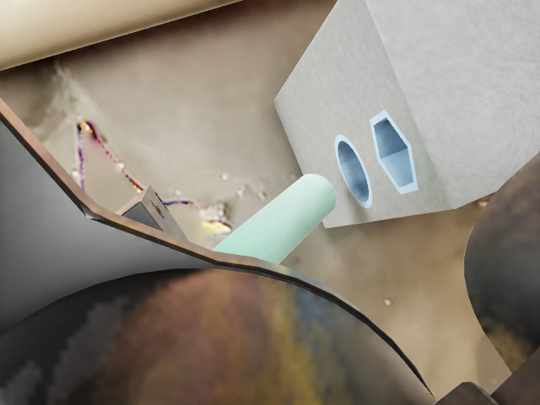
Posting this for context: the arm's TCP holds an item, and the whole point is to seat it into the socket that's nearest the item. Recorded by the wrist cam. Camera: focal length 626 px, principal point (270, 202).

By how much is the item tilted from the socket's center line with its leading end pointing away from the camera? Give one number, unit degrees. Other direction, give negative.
15
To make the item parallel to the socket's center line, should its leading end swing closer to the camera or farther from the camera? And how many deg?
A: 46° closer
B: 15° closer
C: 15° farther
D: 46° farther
B
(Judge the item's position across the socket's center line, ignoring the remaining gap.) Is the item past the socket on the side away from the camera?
Yes
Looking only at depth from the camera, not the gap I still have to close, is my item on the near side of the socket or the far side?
It's on the far side.
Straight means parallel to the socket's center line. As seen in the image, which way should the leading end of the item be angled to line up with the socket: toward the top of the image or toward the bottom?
bottom
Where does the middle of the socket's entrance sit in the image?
(352, 171)
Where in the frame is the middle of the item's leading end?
(325, 185)
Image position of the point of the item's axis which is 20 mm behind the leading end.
(281, 224)
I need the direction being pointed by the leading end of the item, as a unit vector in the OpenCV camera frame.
[0.70, -0.59, 0.40]
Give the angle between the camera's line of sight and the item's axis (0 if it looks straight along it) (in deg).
62
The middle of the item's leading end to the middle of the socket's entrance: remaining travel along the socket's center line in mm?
8 mm
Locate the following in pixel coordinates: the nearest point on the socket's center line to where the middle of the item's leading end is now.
(329, 181)
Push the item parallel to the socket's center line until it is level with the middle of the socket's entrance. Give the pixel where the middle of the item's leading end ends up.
(348, 176)
